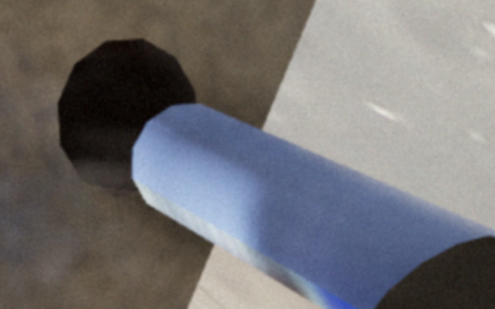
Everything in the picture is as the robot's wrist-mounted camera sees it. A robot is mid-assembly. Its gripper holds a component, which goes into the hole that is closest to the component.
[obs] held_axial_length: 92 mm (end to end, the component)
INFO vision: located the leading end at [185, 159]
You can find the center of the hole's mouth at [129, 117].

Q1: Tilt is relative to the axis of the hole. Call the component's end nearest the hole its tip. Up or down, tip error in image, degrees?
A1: Up 9°
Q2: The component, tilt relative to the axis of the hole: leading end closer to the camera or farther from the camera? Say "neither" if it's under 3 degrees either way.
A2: Farther
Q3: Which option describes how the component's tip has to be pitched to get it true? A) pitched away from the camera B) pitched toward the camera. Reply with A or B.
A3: B
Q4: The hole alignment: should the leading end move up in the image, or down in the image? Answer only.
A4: Up
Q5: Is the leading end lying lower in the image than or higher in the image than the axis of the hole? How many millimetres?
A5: Lower, 3 mm
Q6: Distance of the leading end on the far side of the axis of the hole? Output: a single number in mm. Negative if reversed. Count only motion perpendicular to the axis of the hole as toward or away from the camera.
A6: 0
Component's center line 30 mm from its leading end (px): [386, 262]
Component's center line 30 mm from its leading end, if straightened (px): [444, 181]
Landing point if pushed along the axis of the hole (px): [129, 155]
